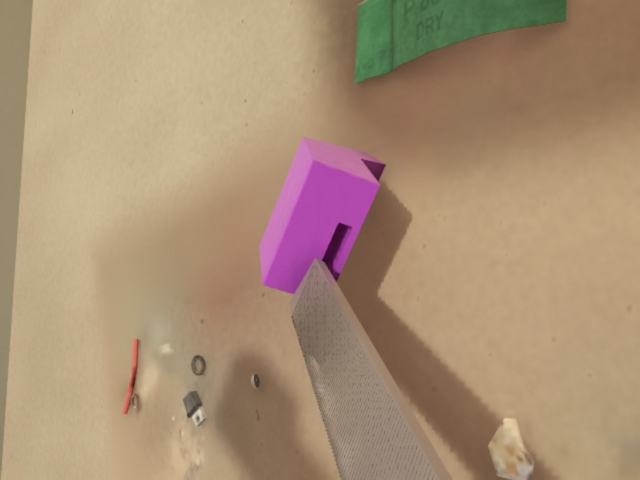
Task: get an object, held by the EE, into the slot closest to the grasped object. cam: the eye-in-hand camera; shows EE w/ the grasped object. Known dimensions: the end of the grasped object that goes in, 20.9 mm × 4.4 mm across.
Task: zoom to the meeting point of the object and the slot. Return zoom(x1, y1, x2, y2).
zoom(220, 160, 450, 390)
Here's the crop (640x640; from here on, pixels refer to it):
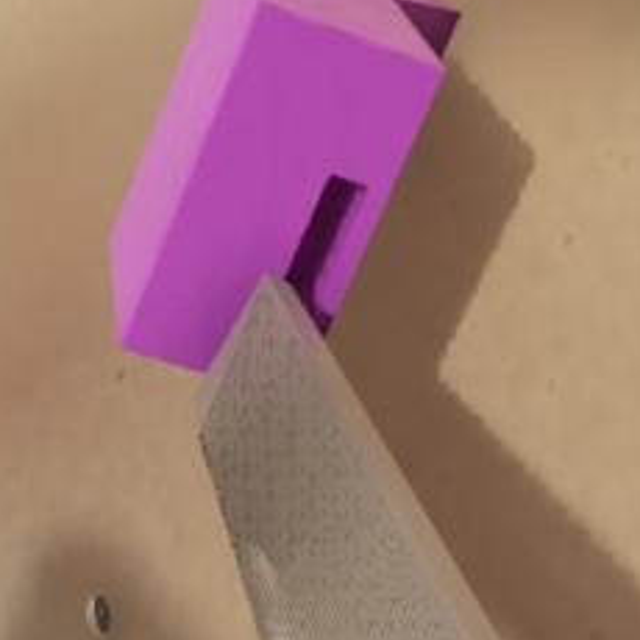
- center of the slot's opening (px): (317, 254)
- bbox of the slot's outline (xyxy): [266, 175, 367, 325]
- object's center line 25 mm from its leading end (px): (273, 415)
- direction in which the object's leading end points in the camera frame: [-0.18, -0.30, 0.94]
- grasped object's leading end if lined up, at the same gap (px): (320, 262)
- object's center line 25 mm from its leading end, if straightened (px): (262, 431)
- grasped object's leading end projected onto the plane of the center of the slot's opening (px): (238, 330)

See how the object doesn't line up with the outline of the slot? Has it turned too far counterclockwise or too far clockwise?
clockwise

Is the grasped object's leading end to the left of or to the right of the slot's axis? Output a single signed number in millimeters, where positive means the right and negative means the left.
-13.1

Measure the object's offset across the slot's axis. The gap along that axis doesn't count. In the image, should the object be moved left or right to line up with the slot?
Right

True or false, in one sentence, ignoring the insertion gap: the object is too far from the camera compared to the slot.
True, it is too far from the camera.

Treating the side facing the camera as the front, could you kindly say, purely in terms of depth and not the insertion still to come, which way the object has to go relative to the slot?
Toward the front

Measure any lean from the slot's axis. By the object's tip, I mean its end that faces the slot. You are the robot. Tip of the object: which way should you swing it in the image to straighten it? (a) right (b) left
a

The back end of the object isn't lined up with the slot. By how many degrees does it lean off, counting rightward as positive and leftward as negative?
+4.2°

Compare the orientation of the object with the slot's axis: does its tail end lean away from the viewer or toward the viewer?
toward

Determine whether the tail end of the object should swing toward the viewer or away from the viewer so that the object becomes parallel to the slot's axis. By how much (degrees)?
3.6° away
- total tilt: 5.5°
